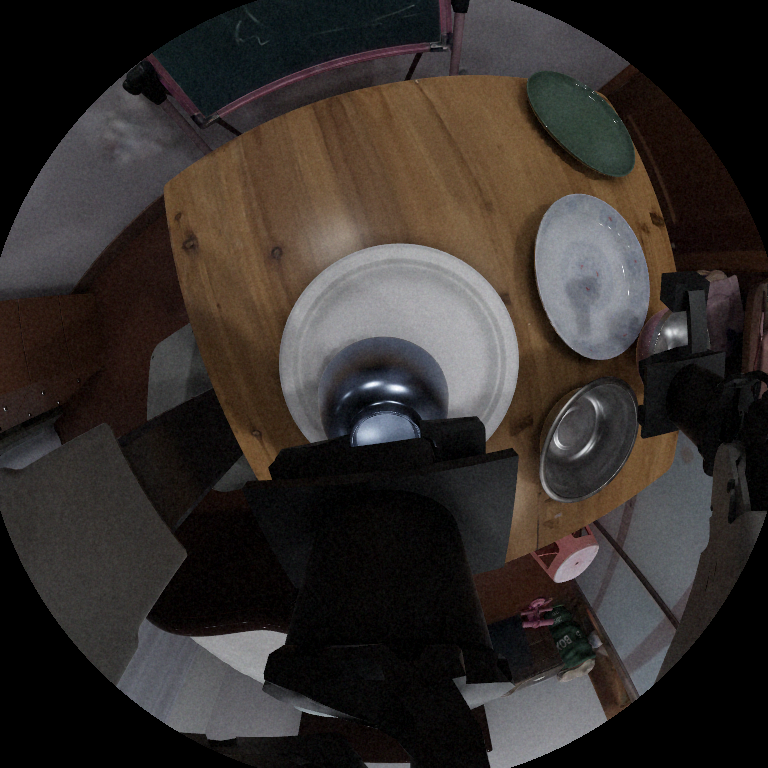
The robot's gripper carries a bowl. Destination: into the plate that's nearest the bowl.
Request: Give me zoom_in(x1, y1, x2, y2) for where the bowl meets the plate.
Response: zoom_in(110, 160, 540, 590)
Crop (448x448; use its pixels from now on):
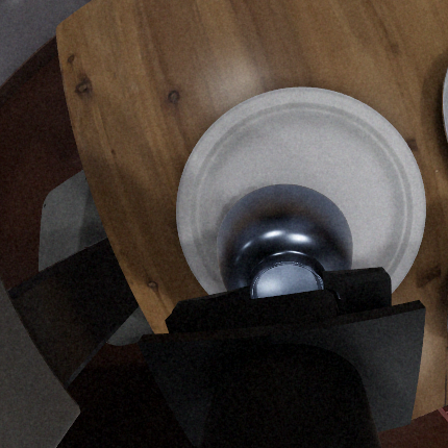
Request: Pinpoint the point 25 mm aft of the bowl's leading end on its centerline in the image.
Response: (285, 265)
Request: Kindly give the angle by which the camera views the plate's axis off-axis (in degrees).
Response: 12
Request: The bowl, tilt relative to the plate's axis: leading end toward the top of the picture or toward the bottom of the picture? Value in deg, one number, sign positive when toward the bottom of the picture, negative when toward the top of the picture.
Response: -12
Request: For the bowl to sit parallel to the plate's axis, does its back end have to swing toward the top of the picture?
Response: yes
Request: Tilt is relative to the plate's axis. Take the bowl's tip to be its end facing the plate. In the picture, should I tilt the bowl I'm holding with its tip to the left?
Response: No
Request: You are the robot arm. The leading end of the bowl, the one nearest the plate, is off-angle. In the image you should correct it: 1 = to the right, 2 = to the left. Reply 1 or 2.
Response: 1
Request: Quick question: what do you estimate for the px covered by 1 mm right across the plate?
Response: 1.1
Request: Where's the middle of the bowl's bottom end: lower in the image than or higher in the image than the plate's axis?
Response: lower
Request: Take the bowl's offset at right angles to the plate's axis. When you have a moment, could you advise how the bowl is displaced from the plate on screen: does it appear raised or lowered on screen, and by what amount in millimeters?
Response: Lowered, 21.0 mm
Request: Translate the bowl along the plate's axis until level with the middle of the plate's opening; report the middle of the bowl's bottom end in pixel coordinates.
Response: (284, 243)
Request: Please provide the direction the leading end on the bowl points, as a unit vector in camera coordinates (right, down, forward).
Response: [-0.03, -0.44, 0.90]
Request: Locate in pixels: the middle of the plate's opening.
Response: (304, 220)
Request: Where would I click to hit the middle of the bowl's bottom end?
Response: (284, 248)
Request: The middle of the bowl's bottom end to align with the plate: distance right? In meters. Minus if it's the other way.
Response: 0.0173
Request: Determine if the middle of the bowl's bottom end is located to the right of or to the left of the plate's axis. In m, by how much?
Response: 0.0173 m left
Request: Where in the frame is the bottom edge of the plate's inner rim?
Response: (302, 322)
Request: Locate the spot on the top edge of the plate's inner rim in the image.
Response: (305, 101)
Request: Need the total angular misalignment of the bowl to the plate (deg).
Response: 12
